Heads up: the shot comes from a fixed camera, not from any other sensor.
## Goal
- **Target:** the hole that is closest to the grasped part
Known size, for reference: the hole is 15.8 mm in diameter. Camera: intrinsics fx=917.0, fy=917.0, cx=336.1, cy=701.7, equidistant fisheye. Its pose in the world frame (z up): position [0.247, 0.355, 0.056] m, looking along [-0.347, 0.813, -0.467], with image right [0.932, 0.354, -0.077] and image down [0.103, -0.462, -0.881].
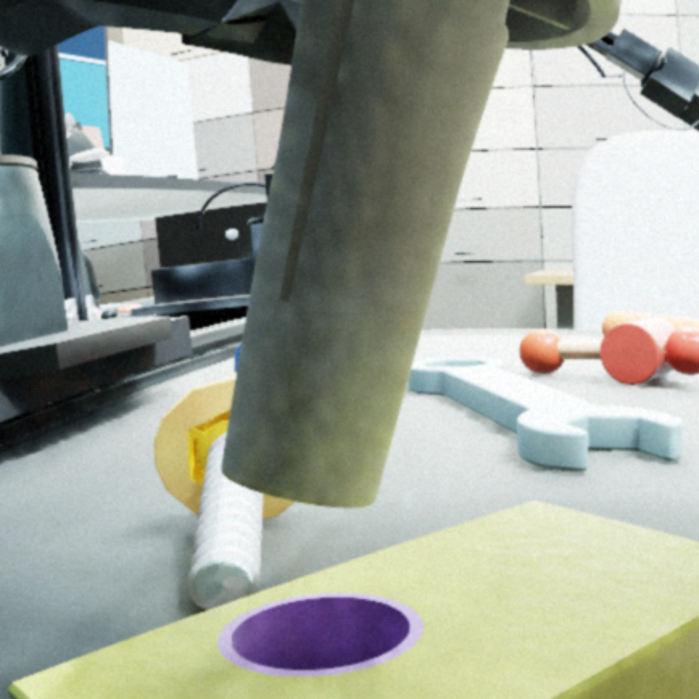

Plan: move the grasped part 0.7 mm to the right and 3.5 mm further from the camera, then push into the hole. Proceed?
Not yet. That move goes the wrong way. Tilt the grasped part's top 17° to the left and 2° nearer to the camera, pivoting on its bottom. Shift the grasped part 0.7 mm to the right and 3.5 mm nearer to the camera. Then guide it straight in.
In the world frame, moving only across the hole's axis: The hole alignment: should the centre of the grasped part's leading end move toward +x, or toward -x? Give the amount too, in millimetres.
+x, 2.1 mm
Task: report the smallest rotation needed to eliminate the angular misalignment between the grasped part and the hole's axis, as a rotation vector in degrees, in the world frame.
[9, -14, 0]
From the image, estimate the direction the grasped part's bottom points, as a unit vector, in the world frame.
[-0.25, -0.15, -0.96]
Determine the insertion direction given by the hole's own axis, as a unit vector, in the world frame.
[0.00, 0.00, -1.00]
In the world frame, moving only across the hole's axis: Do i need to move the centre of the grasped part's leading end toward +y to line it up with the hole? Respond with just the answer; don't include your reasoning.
No
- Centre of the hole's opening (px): (320, 630)
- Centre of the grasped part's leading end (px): (298, 486)
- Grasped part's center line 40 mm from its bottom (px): (399, 40)
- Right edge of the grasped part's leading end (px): (375, 501)
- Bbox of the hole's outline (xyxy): [230, 597, 410, 670]
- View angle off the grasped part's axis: 79°
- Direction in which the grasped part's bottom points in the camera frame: [-0.21, 0.89, 0.41]
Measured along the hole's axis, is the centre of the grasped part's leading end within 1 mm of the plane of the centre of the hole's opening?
No
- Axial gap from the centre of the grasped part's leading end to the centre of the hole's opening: 12.3 mm
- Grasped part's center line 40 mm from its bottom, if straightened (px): (256, 25)
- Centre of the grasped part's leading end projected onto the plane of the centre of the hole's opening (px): (310, 616)
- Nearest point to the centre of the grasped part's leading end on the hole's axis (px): (307, 495)
